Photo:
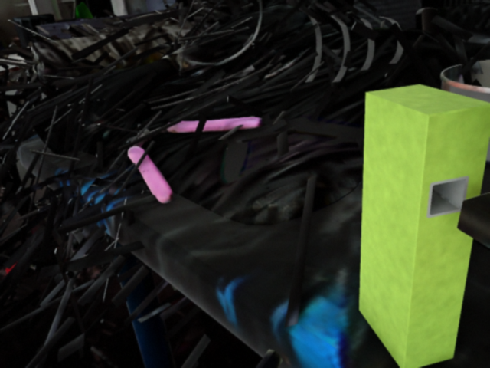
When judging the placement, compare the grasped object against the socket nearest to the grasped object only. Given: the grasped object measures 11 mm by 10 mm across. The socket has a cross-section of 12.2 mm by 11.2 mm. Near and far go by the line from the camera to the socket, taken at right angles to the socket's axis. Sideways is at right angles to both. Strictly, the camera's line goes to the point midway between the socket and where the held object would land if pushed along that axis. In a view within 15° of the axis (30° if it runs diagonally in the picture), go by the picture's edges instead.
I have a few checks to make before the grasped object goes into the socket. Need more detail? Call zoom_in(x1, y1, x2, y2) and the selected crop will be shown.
zoom_in(380, 140, 490, 250)
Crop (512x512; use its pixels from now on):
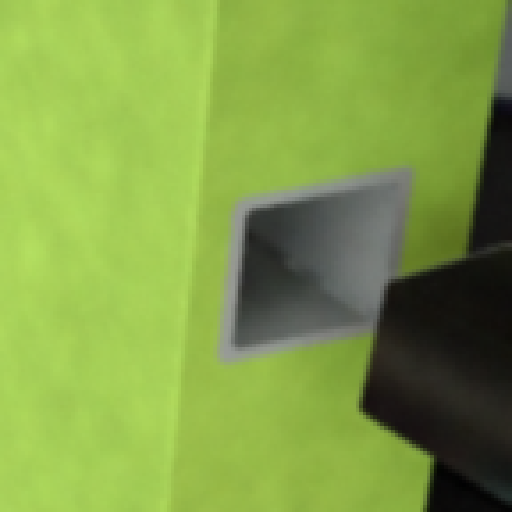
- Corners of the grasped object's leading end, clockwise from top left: (381, 278), (510, 239), (477, 372), (352, 413)
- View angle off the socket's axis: 46°

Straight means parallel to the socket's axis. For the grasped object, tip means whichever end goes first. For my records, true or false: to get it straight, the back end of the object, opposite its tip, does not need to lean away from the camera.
True

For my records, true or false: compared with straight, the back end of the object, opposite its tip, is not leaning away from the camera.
False
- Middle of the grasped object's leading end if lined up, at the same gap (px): (458, 354)
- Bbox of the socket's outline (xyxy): [231, 180, 399, 350]
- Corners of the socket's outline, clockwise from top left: (246, 210), (399, 180), (379, 319), (231, 350)
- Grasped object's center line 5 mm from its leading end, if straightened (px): (489, 362)

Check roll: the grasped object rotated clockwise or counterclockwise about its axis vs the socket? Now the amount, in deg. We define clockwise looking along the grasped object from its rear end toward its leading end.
Clockwise, 1°
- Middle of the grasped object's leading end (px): (431, 327)
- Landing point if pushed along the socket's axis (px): (288, 240)
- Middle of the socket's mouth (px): (314, 266)
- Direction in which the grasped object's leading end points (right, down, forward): [-0.38, -0.40, 0.83]
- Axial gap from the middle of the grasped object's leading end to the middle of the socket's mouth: 13.9 mm

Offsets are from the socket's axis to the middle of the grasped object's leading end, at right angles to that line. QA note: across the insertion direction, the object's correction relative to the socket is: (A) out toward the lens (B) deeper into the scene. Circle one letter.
B

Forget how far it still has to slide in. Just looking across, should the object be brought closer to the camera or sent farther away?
farther away
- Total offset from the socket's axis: 3.5 mm
